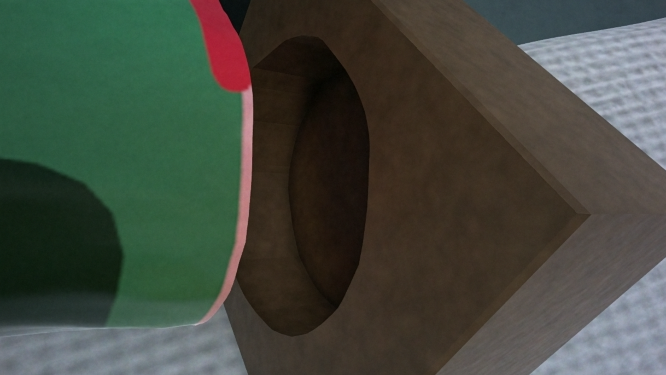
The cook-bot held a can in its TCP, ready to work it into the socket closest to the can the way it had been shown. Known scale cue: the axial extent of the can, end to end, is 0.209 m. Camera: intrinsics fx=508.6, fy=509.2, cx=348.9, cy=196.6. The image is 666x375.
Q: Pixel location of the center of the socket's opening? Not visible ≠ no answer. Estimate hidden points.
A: (279, 185)

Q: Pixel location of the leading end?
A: (191, 160)

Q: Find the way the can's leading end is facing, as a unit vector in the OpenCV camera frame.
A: [0.81, 0.00, 0.59]

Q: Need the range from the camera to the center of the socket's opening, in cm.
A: 13.1 cm

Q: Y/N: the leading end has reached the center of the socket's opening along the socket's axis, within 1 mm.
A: no

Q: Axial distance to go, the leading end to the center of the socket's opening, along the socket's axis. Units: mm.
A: 23 mm

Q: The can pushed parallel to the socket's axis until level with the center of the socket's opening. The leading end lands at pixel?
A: (280, 166)

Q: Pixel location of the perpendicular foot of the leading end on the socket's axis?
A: (190, 182)

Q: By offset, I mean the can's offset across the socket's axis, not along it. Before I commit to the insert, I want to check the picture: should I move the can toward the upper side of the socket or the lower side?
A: Move it toward the lower side in the picture.

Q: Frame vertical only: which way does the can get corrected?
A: Toward the bottom

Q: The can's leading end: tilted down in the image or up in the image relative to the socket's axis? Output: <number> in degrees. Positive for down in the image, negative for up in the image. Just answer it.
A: -1

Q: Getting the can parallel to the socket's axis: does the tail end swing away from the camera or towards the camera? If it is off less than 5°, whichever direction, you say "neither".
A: neither
